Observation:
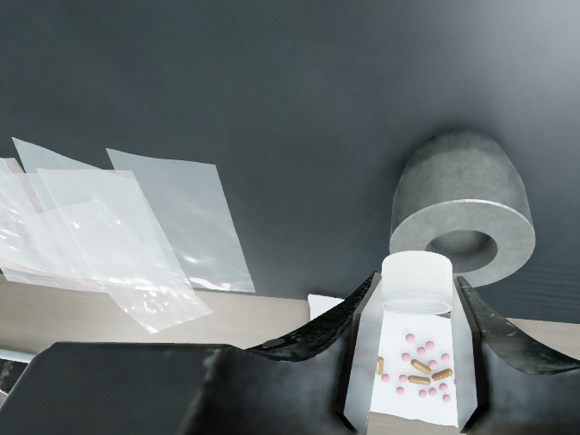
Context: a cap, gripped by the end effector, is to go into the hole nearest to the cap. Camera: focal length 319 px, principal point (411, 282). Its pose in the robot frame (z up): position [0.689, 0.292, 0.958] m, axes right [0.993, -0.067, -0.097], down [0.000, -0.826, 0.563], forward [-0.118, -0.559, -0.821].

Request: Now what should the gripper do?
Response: Tilt the cap's back end 14° toward the viewer, pivoting on its leading end. Move the cap 1.97 cm to the right and 0.05 cm toward the viewer. Then guide it straight in.
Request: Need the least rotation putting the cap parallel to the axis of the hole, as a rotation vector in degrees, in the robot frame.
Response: [-14, 2, 1]
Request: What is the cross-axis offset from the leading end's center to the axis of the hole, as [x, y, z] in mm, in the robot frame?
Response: [19.7, 0.4, -0.5]
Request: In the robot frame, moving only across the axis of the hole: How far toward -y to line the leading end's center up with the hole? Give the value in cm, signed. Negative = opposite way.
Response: -0.04
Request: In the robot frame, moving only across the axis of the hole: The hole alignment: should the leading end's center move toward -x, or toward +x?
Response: +x
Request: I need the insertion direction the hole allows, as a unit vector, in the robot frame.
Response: [-0.03, 0.41, -0.91]
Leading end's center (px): (417, 262)
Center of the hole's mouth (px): (460, 253)
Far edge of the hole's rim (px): (458, 273)
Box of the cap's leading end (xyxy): [382, 249, 451, 274]
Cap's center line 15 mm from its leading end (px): (415, 294)
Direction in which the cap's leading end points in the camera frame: [0.04, -0.95, 0.30]
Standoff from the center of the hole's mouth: 0.44 cm
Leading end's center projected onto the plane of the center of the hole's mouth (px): (417, 255)
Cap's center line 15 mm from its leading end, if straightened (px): (416, 291)
